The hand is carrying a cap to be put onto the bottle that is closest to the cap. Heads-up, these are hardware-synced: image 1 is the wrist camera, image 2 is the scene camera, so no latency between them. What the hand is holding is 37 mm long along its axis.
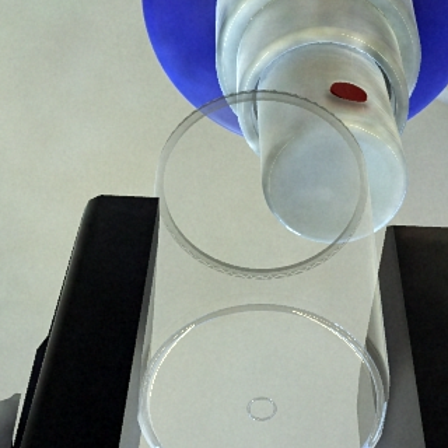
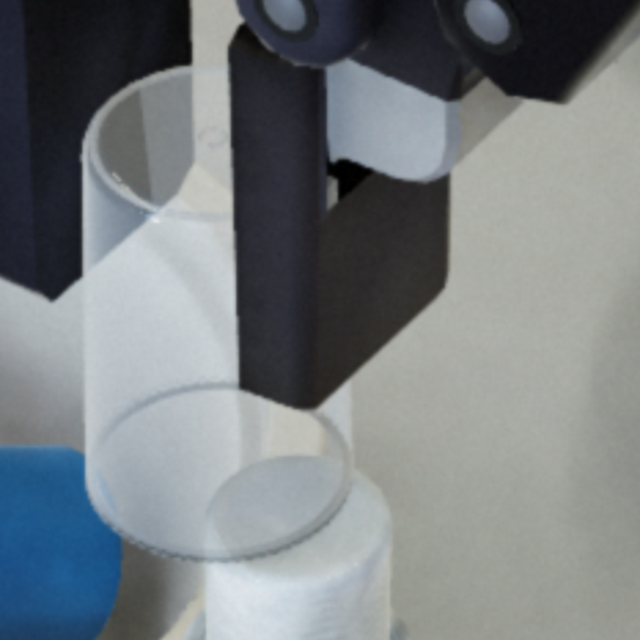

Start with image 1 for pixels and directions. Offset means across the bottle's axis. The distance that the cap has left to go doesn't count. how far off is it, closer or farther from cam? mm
closer, 1 mm
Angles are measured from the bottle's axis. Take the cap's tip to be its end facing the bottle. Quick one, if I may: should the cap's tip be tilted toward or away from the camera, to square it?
Toward
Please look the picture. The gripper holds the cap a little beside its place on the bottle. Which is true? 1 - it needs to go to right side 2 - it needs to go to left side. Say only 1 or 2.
1
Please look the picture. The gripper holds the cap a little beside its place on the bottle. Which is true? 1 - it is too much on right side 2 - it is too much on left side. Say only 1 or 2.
2
